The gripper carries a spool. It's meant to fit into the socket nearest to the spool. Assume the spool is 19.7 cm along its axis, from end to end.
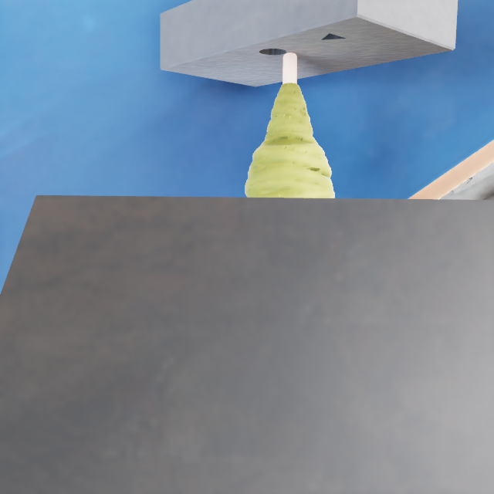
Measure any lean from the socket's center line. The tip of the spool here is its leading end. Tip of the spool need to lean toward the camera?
Yes
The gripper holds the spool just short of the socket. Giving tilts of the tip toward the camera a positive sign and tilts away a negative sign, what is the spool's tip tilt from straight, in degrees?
-10°
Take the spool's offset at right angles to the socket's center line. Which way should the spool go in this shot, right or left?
It should go left.
